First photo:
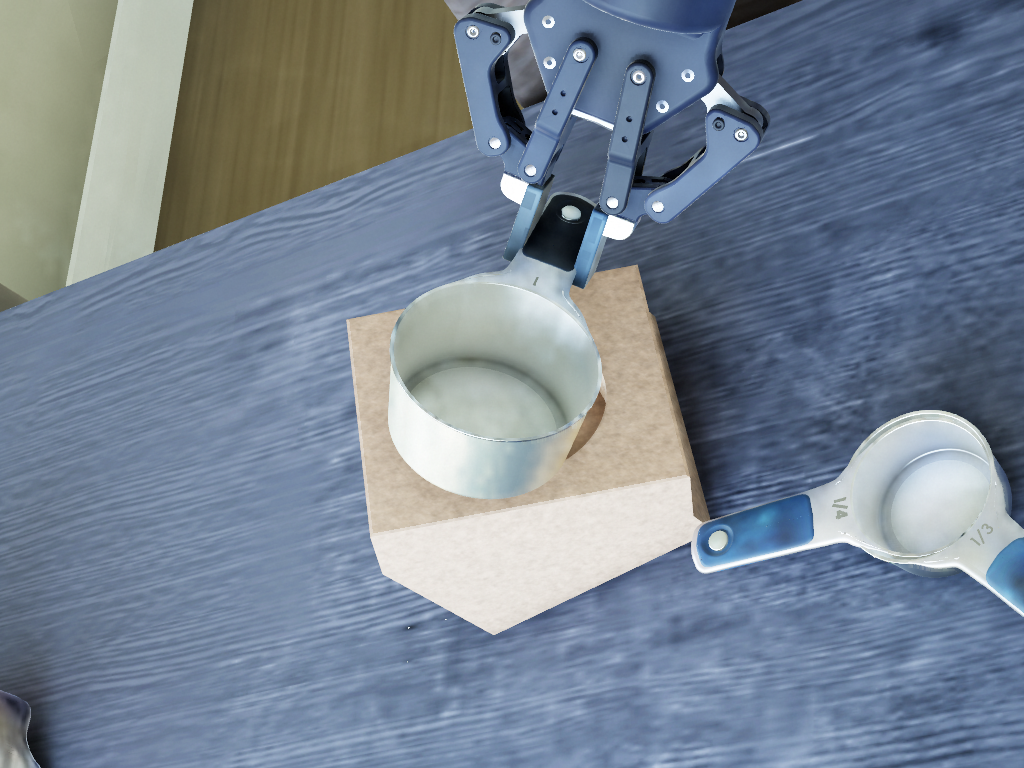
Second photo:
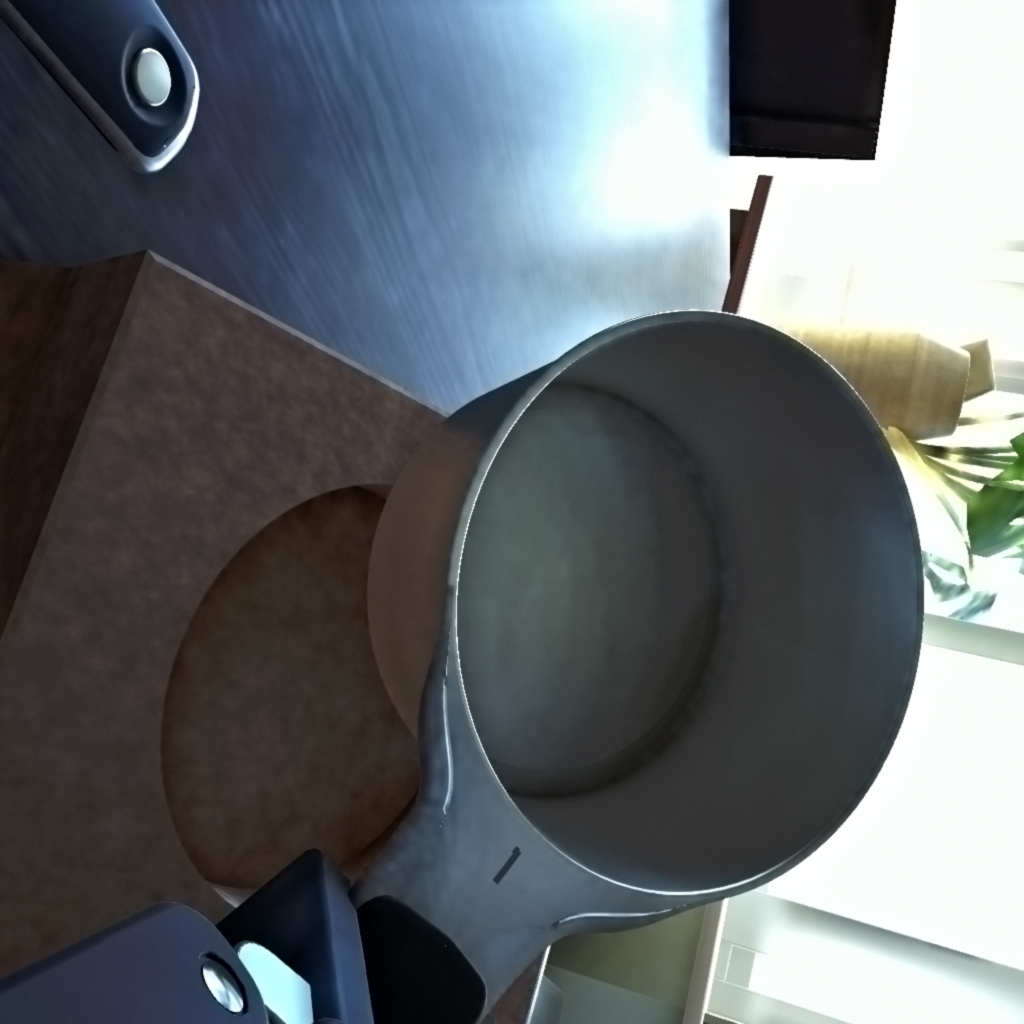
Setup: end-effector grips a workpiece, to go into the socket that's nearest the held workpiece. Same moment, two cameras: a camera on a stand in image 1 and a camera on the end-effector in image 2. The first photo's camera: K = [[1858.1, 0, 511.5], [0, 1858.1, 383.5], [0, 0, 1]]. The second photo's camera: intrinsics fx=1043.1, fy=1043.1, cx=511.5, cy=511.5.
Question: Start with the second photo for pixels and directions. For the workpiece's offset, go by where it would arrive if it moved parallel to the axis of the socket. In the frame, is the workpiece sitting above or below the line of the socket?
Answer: Above
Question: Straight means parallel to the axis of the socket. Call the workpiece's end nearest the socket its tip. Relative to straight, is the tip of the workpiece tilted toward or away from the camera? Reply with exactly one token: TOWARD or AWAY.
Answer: AWAY
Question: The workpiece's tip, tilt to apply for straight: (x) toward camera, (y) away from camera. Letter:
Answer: x
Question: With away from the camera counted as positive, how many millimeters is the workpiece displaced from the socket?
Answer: 18 mm
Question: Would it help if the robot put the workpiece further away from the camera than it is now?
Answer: No
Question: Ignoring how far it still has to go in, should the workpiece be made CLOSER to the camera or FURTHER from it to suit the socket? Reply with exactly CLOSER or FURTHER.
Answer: CLOSER
